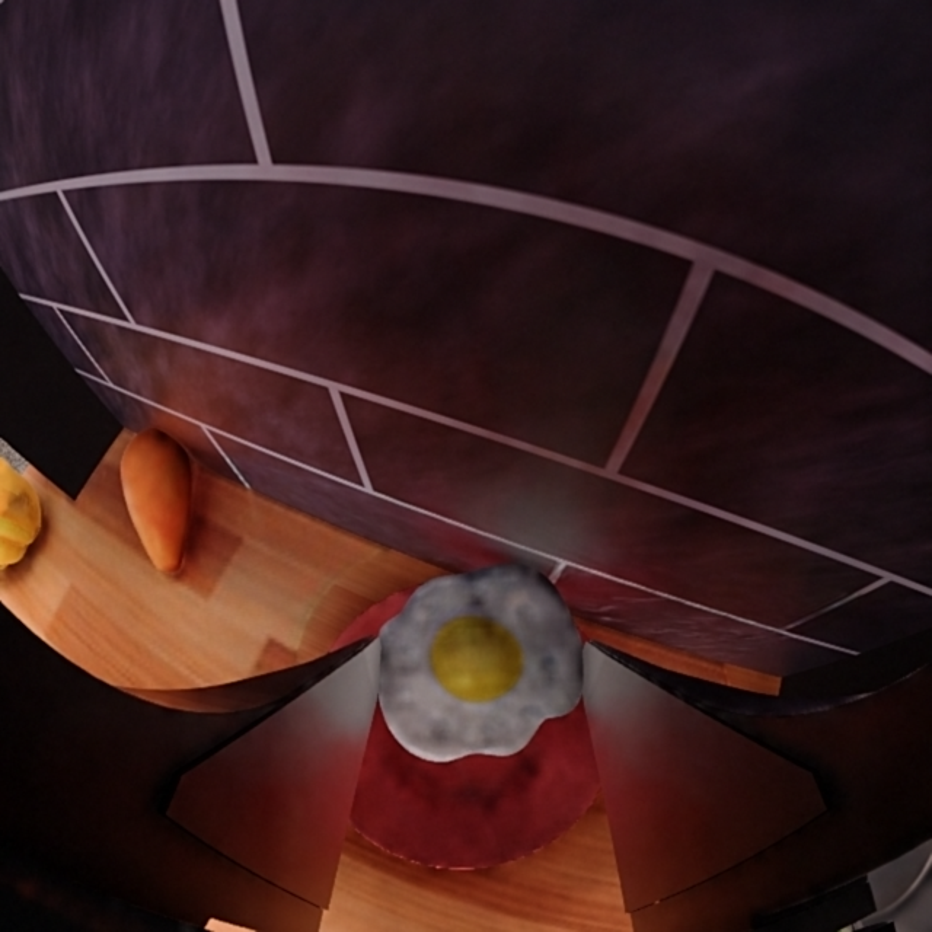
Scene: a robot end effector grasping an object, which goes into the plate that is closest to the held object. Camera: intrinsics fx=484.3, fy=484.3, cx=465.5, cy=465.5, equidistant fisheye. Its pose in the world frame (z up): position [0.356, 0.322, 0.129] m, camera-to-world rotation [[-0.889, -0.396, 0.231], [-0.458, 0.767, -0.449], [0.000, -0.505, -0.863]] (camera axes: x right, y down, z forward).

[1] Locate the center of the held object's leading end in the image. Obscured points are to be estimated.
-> (477,661)
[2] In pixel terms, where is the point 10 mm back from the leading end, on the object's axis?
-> (478,657)
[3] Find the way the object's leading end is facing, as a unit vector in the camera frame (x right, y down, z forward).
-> [0.00, 0.49, 0.87]
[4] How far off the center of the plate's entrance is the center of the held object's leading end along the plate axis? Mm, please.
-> Can't tell exactly from nearly end-on: probably 6 to 22 mm. A side view would settle it.
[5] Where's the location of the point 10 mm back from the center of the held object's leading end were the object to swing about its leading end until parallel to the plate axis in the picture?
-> (478,656)
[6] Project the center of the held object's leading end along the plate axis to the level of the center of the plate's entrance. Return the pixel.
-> (476,669)
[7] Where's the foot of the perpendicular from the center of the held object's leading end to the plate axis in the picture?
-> (466,726)
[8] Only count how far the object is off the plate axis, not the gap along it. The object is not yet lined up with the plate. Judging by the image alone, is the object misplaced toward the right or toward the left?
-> Toward the right
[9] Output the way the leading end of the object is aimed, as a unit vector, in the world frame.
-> [0.00, -0.01, -1.00]
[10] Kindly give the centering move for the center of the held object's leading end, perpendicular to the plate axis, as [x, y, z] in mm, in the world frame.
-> [-5.4, 17.5, 0.0]
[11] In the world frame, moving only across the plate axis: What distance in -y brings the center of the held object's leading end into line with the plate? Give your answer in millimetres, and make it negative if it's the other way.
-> -17.5
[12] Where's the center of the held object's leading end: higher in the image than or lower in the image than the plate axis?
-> Higher
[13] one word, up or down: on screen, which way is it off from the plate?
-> up
